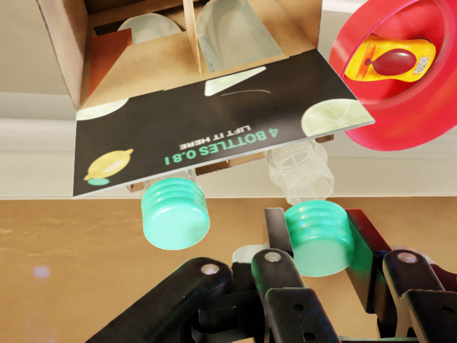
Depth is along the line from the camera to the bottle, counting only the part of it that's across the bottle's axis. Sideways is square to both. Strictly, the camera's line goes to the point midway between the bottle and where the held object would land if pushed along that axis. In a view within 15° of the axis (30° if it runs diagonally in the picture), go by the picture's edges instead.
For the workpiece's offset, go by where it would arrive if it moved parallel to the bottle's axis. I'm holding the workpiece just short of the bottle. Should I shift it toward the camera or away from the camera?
I should shift it toward the camera.

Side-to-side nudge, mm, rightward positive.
4.4 mm

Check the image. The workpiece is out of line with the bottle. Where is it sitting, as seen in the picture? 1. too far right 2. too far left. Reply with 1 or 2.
2

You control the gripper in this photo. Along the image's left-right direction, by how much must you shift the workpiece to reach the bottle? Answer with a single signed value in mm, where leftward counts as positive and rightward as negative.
-4.4 mm

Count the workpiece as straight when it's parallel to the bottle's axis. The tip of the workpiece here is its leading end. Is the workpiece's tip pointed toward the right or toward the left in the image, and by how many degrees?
Toward the right, 12°

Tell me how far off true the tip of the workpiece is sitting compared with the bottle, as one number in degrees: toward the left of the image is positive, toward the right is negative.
-12°
